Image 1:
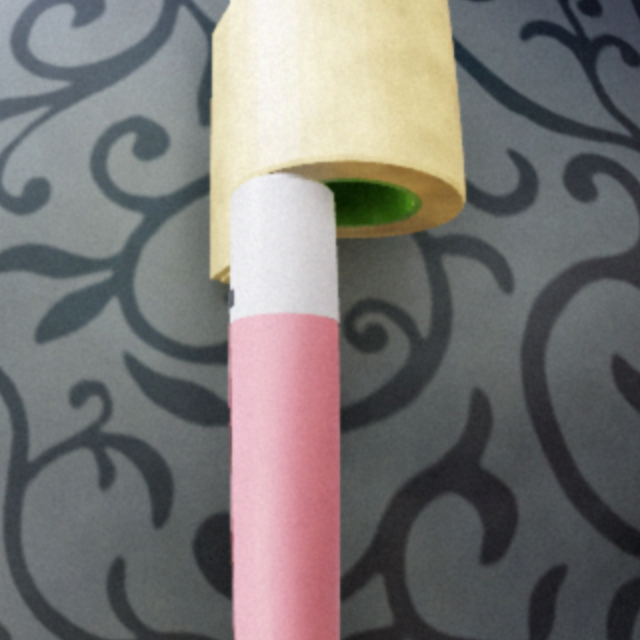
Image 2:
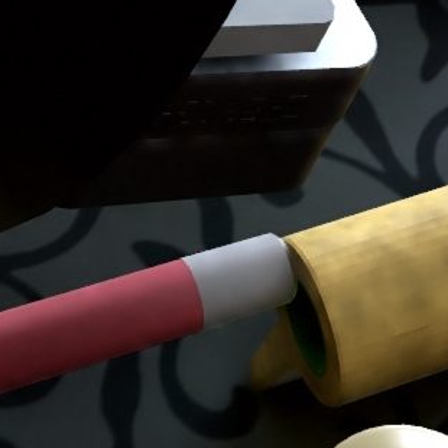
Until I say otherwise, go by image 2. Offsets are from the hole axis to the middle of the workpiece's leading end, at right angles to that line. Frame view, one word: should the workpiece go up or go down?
down
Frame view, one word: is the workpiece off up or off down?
up
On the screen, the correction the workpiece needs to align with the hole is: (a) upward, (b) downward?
(b) downward
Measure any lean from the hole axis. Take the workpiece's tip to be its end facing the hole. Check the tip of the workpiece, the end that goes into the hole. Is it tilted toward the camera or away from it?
Away from it
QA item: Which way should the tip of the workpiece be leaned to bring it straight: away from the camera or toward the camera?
The tip should be leaned 2° toward the camera.
